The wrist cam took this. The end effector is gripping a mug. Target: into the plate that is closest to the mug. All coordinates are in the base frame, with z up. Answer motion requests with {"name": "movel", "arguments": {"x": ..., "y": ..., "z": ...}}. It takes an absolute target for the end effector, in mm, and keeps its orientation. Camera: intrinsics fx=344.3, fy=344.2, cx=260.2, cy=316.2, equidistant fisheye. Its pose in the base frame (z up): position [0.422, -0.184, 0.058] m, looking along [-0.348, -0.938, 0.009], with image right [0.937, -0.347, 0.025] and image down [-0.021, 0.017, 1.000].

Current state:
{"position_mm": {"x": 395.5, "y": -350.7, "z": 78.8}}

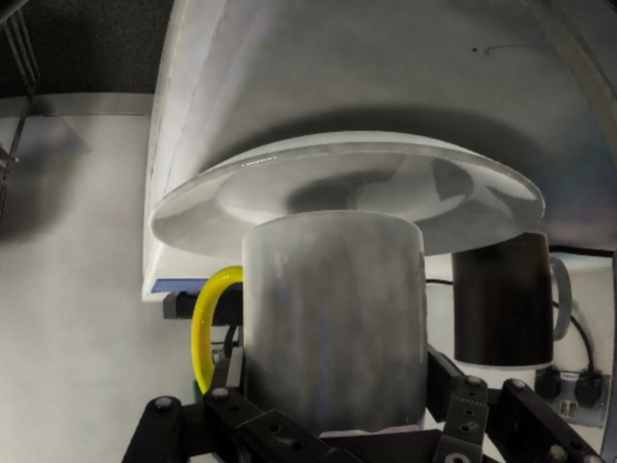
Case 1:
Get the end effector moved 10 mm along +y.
{"name": "movel", "arguments": {"x": 395.5, "y": -340.7, "z": 78.8}}
